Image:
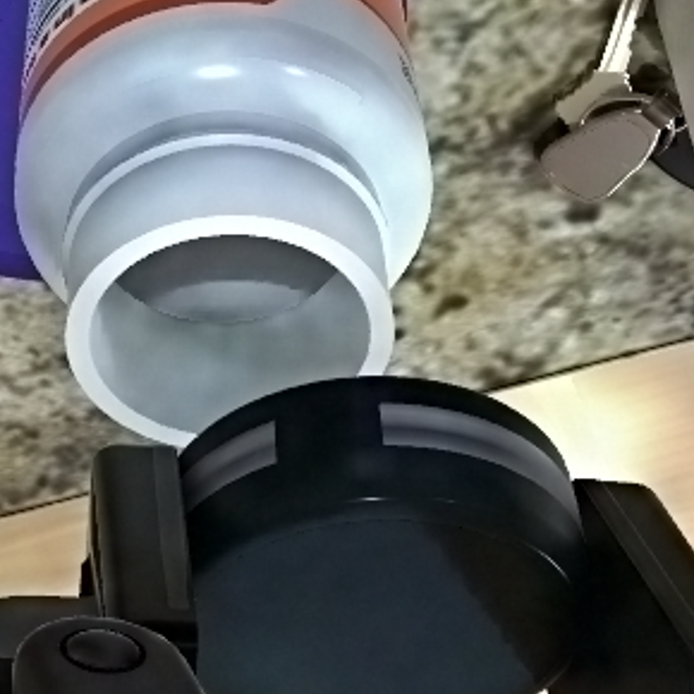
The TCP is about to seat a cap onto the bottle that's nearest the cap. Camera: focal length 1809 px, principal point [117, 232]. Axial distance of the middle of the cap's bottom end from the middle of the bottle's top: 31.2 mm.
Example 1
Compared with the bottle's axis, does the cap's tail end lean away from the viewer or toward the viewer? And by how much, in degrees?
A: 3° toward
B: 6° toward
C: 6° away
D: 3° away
D
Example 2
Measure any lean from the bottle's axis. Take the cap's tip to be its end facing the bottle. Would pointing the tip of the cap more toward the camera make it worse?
Yes
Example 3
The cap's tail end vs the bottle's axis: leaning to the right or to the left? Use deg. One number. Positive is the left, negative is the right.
0
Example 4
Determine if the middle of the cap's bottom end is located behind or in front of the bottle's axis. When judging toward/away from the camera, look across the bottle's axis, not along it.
in front
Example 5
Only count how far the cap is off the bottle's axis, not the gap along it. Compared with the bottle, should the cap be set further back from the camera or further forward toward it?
Further back
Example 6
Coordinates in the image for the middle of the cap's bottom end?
[362, 510]
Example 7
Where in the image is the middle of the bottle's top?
[229, 340]
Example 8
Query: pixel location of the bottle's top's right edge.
[396, 328]
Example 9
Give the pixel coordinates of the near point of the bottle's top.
[216, 215]
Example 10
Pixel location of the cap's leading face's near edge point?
[357, 373]
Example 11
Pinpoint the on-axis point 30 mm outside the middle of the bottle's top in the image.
[238, 555]
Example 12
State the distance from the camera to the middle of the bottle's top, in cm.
20.0 cm
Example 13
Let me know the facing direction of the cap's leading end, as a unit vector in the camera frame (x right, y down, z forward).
[0.02, -0.69, 0.72]
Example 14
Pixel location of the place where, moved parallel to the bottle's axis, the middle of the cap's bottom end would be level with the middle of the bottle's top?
[337, 285]
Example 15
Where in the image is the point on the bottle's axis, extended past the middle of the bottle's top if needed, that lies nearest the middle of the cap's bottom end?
[239, 565]
